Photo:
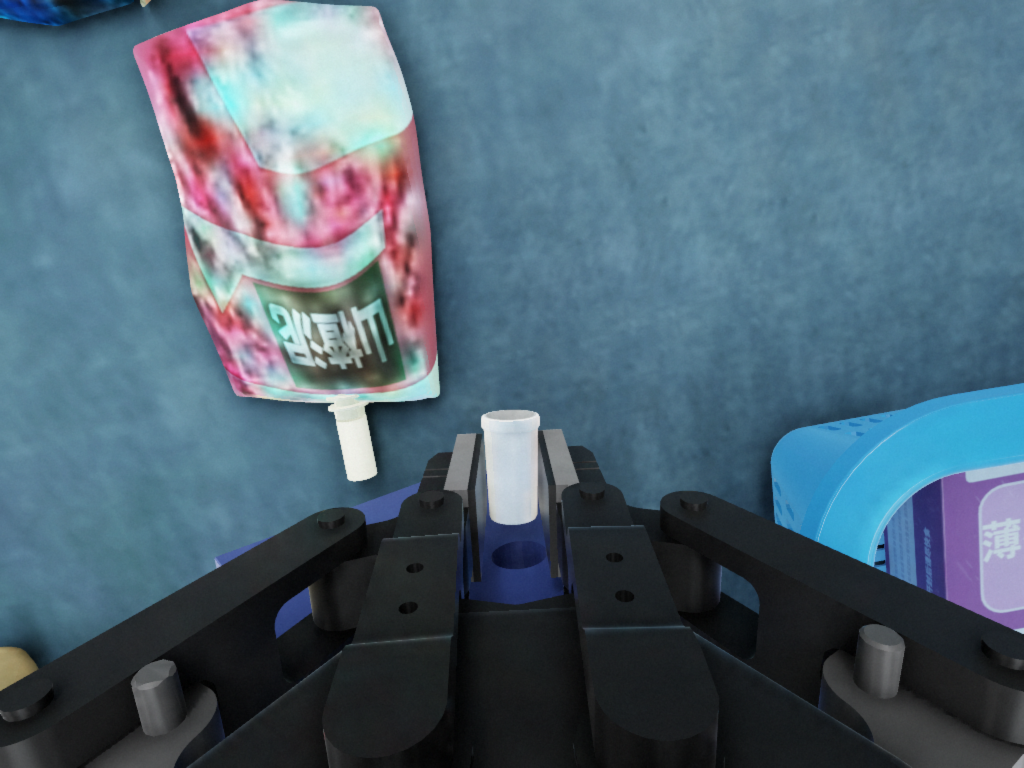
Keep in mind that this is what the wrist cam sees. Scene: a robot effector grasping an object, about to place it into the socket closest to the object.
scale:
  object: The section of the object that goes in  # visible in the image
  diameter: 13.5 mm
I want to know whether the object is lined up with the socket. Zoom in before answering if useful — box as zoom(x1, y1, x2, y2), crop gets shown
zoom(390, 330, 660, 600)
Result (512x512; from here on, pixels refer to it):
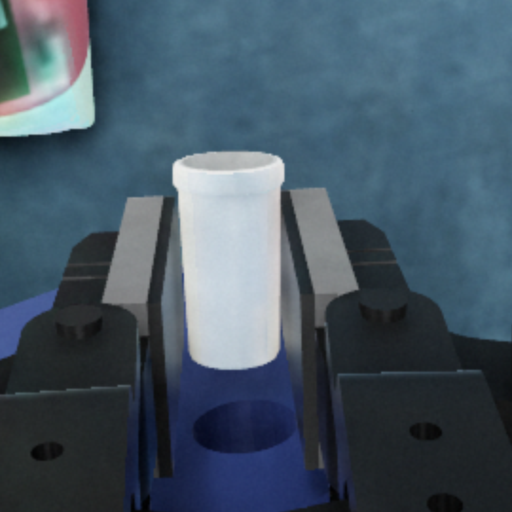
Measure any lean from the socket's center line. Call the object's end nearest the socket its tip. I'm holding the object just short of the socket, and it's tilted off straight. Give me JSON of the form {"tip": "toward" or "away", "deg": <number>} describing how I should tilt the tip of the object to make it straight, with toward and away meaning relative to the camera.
{"tip": "away", "deg": 3.6}
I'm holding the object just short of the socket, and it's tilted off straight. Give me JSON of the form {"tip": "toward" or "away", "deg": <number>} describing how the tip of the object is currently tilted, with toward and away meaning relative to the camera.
{"tip": "toward", "deg": 3.6}
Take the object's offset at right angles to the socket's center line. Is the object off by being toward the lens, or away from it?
Toward the lens, 1.8 mm.
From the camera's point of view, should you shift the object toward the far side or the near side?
The far side
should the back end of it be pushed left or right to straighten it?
left
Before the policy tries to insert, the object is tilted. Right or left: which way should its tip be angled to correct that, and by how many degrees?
Right, 4.3 degrees
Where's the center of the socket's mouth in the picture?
(245, 425)
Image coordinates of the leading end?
(234, 354)
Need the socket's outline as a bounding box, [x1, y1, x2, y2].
[192, 399, 297, 453]
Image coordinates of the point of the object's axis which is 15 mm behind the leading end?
(231, 250)
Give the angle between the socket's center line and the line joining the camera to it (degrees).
61.6
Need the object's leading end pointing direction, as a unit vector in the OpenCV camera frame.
[0.03, 0.99, 0.15]
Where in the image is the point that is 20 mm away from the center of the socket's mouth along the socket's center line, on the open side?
(230, 295)
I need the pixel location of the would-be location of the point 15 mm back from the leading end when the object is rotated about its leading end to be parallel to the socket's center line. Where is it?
(223, 252)
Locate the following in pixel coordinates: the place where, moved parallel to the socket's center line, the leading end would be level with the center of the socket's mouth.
(243, 432)
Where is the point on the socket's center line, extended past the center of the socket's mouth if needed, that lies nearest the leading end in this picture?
(236, 348)
